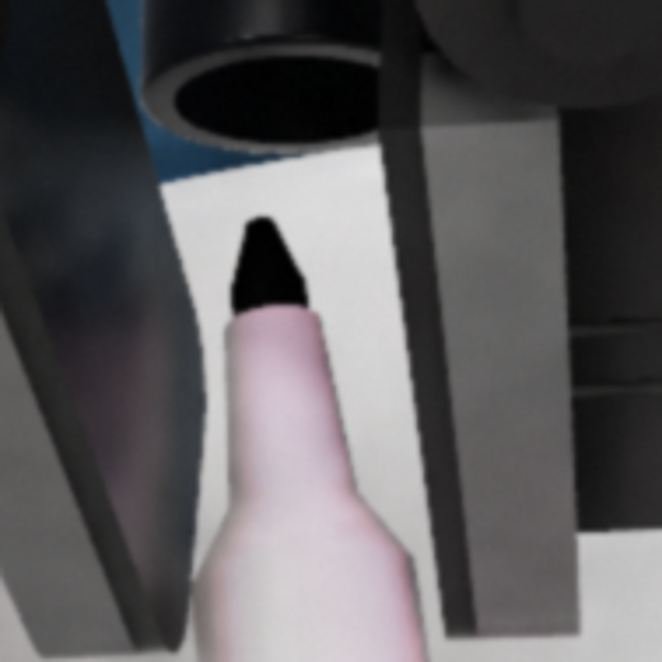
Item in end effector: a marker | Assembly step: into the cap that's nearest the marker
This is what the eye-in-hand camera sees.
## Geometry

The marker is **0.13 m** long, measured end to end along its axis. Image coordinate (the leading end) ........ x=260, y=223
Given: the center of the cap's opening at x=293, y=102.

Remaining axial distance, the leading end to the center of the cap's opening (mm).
4.5 mm
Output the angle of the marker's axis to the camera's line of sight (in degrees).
65
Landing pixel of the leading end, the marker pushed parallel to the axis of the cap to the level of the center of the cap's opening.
x=259, y=144
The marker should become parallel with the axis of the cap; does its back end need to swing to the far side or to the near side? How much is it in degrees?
7 degrees to the far side
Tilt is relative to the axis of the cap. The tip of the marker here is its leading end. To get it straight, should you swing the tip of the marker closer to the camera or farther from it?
closer
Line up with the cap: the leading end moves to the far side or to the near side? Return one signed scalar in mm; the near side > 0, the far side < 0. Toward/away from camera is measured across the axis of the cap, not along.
+6.1
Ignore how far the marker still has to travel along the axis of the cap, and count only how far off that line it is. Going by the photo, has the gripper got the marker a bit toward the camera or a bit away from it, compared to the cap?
A bit away from the camera, 6.1 mm.
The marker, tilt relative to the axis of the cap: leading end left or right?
Left
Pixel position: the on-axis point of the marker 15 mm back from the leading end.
x=291, y=484
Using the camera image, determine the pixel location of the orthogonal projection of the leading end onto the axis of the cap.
x=294, y=185
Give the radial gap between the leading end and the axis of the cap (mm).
6.4
